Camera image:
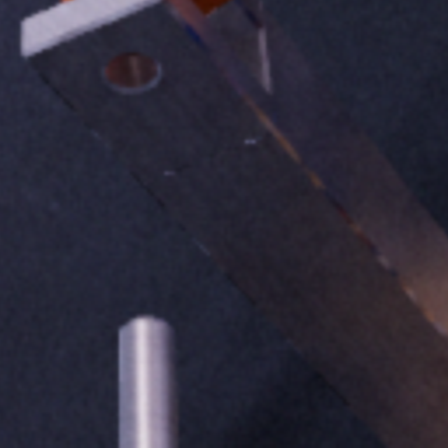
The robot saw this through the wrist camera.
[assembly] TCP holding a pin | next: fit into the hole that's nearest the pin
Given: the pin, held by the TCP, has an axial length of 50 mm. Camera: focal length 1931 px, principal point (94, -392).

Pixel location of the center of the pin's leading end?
(146, 325)

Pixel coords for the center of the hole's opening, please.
(131, 72)

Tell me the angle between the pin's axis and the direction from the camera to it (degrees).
62

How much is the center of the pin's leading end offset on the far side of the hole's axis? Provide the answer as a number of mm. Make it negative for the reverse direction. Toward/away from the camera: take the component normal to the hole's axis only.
-0.6

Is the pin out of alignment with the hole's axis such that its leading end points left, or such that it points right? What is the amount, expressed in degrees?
2° right

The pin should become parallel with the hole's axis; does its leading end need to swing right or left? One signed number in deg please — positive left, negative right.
2

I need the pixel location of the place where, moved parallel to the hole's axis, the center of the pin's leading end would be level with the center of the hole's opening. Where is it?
(134, 68)

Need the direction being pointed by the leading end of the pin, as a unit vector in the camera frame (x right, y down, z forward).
[0.01, -0.67, 0.74]

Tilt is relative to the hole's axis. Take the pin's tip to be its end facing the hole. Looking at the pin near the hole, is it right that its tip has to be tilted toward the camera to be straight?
No

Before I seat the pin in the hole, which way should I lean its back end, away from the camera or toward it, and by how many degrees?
Toward the camera, by 5 degrees.

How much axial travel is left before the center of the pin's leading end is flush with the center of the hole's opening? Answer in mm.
35.1 mm
